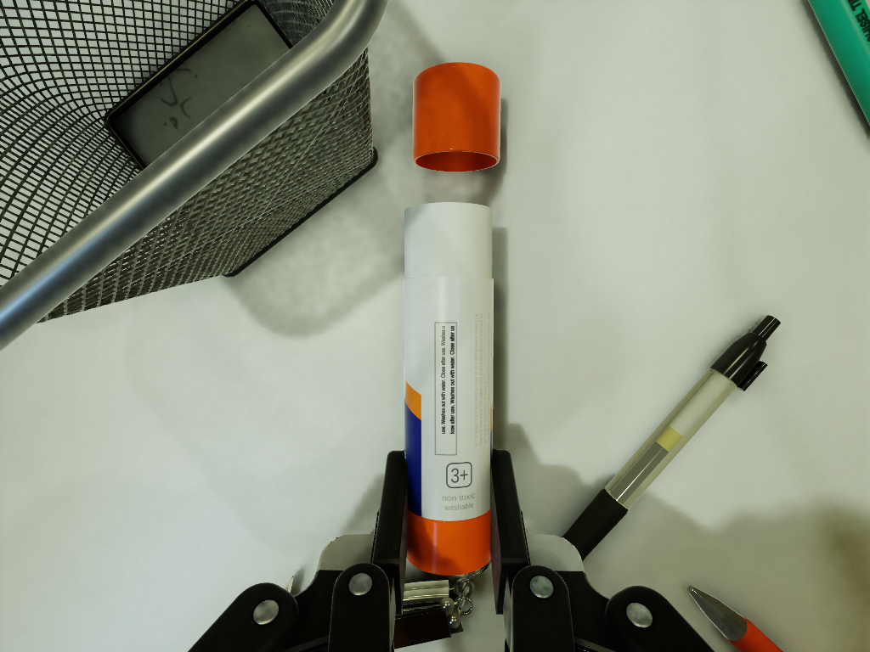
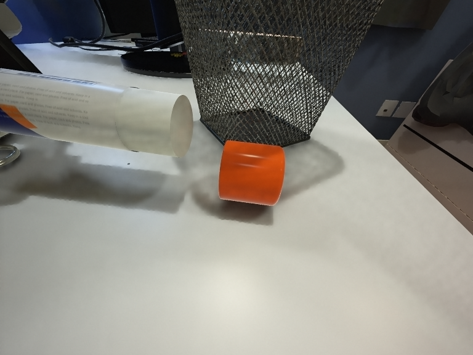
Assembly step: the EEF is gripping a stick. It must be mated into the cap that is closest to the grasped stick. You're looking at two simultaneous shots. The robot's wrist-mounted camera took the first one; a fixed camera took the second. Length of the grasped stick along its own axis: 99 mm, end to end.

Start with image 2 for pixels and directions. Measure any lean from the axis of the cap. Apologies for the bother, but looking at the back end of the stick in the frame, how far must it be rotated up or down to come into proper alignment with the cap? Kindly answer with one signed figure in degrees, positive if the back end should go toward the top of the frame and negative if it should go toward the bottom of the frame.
-1.7°
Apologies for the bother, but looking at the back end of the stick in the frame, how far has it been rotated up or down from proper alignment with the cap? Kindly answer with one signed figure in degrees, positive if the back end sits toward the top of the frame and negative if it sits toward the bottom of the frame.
+1.7°
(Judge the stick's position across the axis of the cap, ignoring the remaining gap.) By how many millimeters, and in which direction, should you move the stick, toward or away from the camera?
7.8 mm away from the camera
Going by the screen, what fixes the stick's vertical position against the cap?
Bring it lower
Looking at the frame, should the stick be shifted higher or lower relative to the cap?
Lower
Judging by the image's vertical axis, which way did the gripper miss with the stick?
Up
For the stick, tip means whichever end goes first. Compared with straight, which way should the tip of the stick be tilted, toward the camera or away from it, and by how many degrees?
Toward the camera, 1.7°
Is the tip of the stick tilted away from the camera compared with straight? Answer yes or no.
yes
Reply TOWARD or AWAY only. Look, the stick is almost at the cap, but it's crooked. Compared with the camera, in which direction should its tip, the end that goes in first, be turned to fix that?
TOWARD
